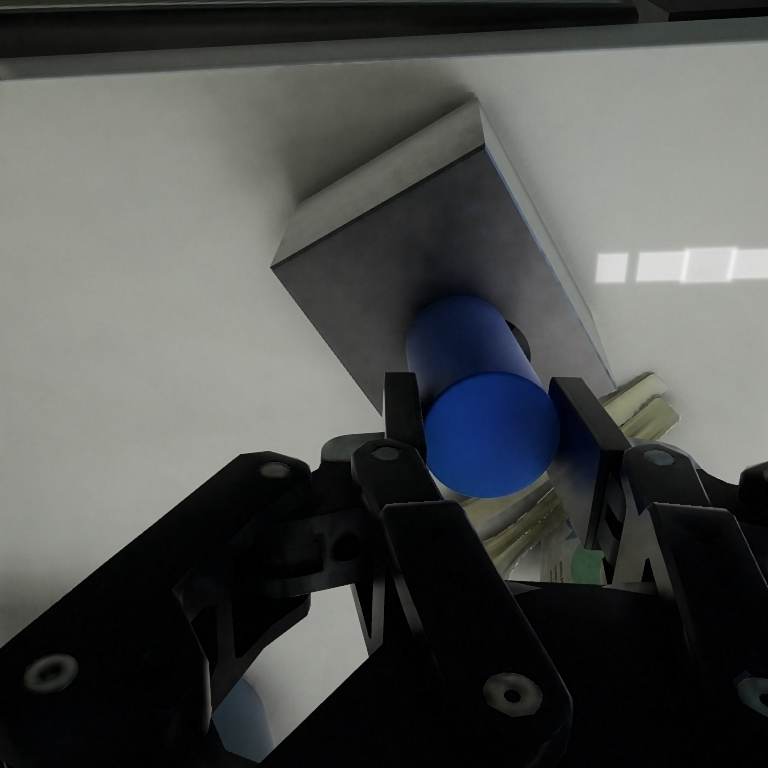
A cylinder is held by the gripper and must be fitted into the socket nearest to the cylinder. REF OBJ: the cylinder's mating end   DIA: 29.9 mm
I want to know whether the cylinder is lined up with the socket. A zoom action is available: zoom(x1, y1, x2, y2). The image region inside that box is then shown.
zoom(270, 170, 720, 620)
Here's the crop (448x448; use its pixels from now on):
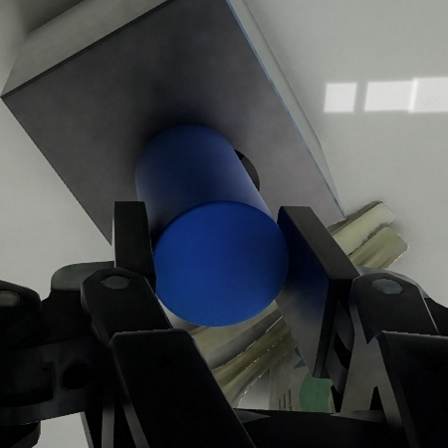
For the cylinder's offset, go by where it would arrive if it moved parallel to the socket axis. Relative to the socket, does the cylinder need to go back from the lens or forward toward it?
Back from the lens, 7.1 mm.
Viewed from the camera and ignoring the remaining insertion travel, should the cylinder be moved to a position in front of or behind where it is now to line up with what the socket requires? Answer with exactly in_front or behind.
behind
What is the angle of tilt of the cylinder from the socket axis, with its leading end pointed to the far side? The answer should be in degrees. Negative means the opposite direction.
11
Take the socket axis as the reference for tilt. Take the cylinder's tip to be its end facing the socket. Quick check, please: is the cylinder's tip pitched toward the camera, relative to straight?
No
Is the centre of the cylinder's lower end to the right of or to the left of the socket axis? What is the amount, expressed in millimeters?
Left, 5.4 mm
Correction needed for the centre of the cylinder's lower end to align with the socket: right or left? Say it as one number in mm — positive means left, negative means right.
-5.4
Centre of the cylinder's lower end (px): (187, 175)
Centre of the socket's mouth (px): (206, 189)
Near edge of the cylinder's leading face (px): (182, 124)
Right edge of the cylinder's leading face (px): (239, 170)
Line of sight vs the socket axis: 32°
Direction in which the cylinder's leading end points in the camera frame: [-0.02, -0.38, 0.93]
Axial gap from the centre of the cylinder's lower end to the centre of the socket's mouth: 3.1 mm
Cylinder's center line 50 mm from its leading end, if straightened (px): (191, 286)
